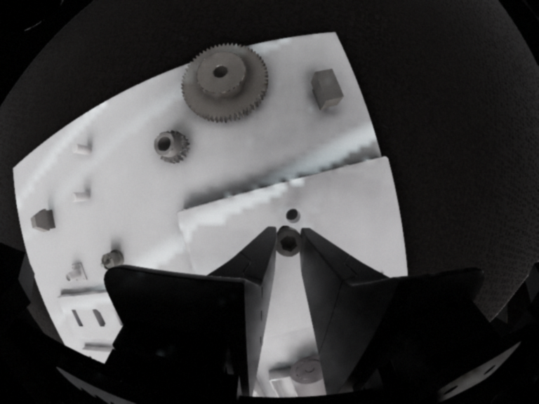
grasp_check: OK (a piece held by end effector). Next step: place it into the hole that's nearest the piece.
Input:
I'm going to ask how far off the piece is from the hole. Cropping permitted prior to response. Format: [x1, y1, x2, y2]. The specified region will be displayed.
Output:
[240, 160, 340, 260]
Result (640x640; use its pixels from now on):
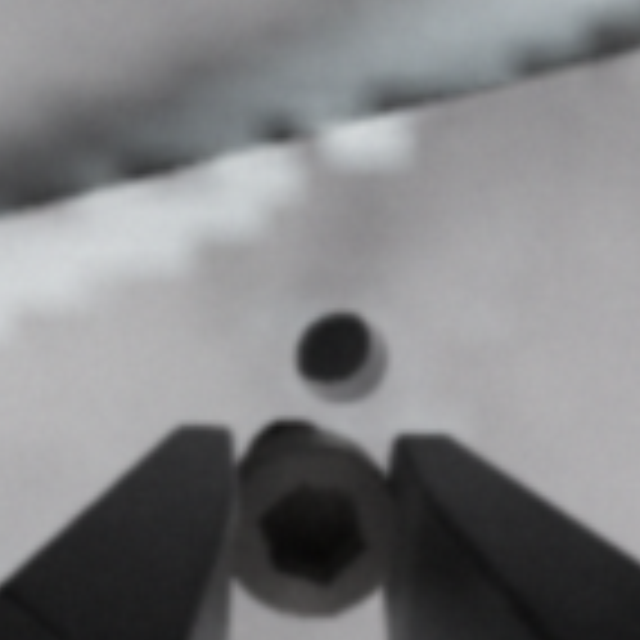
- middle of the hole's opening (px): (342, 357)
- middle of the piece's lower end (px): (289, 463)
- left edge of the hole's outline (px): (296, 357)
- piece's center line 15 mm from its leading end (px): (300, 496)
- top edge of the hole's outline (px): (342, 311)
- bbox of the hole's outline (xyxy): [296, 312, 387, 402]
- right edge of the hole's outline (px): (387, 356)
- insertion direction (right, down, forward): [0.00, -0.06, 1.00]

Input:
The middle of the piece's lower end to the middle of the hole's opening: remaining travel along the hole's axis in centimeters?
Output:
Unclear from nearly end-on: about 0.70 to 2.30 cm. A side view would settle it.
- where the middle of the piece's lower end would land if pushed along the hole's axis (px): (279, 435)

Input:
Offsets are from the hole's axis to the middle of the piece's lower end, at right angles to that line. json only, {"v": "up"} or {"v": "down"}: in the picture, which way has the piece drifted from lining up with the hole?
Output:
{"v": "down"}

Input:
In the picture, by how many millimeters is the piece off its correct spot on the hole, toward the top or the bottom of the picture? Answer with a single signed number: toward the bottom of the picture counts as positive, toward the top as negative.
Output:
+7.9 mm
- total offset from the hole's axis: 1.00 cm
